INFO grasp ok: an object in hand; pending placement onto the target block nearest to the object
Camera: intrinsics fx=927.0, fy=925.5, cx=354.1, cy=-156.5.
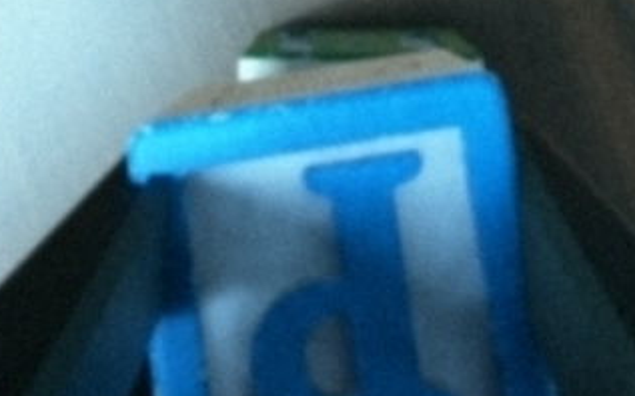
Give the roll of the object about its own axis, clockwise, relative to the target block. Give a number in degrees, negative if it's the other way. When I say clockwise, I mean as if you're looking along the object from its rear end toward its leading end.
-9
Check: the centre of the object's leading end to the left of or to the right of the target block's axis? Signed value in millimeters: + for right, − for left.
-2.6
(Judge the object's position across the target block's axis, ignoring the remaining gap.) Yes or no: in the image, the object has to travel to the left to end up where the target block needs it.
No
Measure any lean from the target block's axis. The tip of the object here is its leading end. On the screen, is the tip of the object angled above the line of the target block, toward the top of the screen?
No
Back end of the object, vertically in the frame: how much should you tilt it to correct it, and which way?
4°, down
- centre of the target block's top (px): (361,180)
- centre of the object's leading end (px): (340,207)
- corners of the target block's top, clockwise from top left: (239,52), (483,52), (485,311), (235,312)
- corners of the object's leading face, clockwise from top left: (184,88), (454,45), (501,331), (219,379)
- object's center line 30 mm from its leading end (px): (341,296)
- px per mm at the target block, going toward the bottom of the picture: 8.4
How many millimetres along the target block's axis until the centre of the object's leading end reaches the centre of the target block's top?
Unclear from nearly end-on: roughly 3 to 16 mm. A look from the side would help.
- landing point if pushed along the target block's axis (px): (339,179)
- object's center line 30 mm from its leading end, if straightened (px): (341,321)
